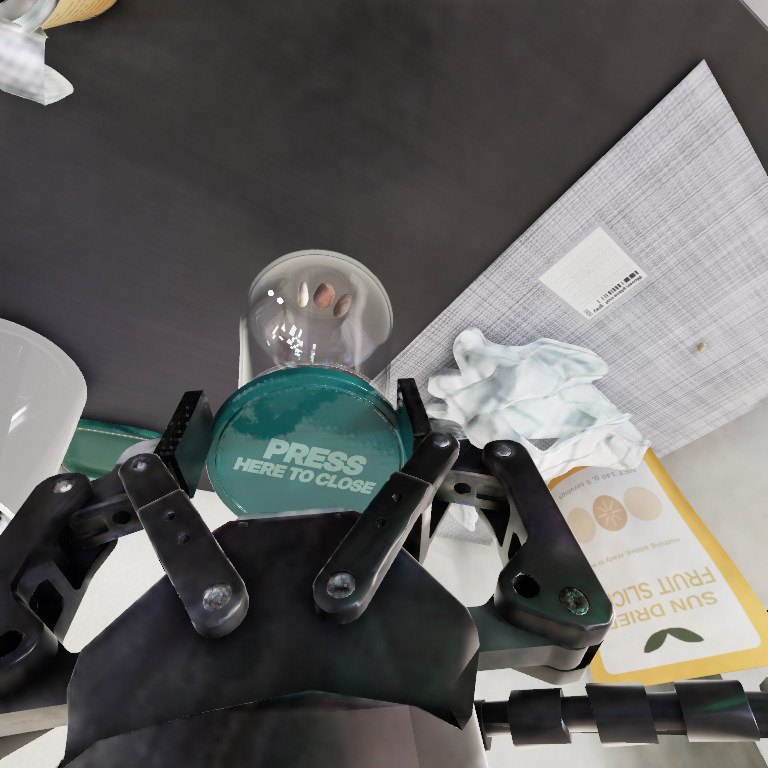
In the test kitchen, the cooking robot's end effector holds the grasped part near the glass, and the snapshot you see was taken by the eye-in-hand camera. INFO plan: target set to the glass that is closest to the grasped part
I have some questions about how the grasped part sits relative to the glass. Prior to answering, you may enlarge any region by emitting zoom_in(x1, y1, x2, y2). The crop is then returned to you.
zoom_in(160, 280, 450, 570)
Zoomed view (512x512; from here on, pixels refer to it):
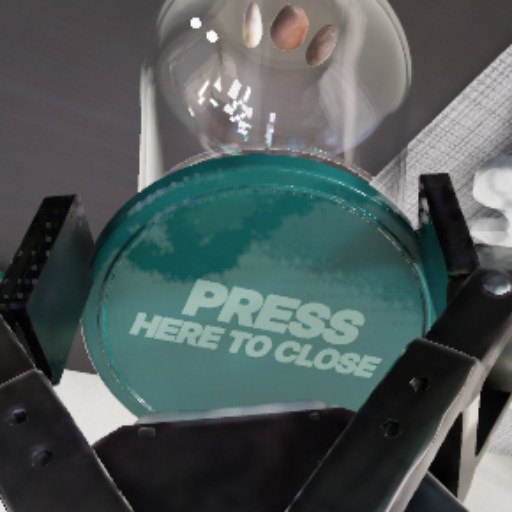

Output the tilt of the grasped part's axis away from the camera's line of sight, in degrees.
36 degrees

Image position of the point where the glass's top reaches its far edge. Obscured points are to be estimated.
[267, 315]

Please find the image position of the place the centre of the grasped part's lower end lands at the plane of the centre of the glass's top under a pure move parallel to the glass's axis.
[270, 239]

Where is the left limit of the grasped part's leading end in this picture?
[82, 305]

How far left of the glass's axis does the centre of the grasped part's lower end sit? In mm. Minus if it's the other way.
0.5

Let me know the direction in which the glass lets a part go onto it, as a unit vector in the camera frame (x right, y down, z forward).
[-0.07, -0.72, 0.69]

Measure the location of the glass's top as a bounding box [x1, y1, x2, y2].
[135, 144, 402, 315]

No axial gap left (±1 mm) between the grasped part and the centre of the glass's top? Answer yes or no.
No

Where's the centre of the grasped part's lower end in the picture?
[266, 312]

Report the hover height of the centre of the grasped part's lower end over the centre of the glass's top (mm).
23.9 mm

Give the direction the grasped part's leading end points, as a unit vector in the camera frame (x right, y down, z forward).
[-0.11, -0.45, 0.89]

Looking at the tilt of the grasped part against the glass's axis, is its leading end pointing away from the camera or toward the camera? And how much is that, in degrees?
Away, 19 degrees
